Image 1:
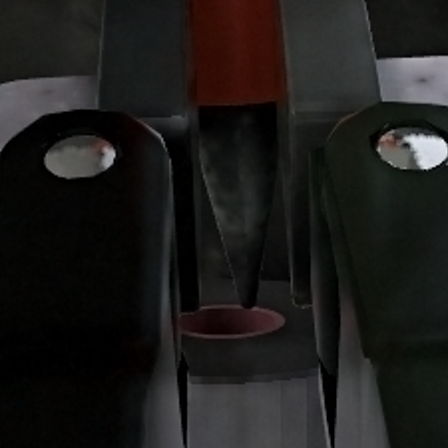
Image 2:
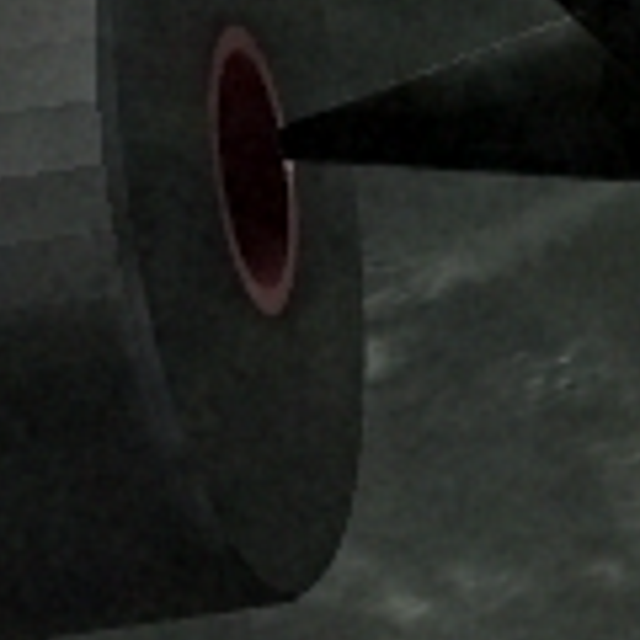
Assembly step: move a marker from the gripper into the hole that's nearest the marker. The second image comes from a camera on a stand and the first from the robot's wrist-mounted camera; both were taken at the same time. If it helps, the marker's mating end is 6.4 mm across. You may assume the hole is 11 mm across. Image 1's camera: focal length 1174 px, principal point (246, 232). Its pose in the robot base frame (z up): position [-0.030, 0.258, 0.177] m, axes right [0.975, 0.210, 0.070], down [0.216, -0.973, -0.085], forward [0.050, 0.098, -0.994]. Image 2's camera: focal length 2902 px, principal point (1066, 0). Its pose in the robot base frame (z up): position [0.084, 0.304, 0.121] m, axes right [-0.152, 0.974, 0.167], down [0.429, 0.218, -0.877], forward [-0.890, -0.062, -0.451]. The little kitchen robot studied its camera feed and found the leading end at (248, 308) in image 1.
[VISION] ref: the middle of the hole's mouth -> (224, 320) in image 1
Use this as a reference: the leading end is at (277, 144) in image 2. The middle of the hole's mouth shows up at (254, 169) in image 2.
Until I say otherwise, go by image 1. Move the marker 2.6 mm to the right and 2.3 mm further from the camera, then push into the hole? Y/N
No. That move goes the wrong way. Tilt the marker's tail end 2.8° to the right, pivoting on its leading end. Shift the marker 2.6 mm to the left and 2.3 mm further from the camera. Then guide it straight in.
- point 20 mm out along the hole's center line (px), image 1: (222, 138)
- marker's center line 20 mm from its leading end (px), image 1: (237, 121)
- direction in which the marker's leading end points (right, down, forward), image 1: [0.06, 0.98, 0.19]
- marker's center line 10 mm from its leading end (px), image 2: (503, 109)
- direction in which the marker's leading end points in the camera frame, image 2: [-0.99, 0.15, -0.07]
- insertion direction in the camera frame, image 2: [-0.99, 0.14, -0.02]
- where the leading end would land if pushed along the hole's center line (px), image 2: (232, 151)
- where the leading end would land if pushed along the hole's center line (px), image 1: (248, 326)
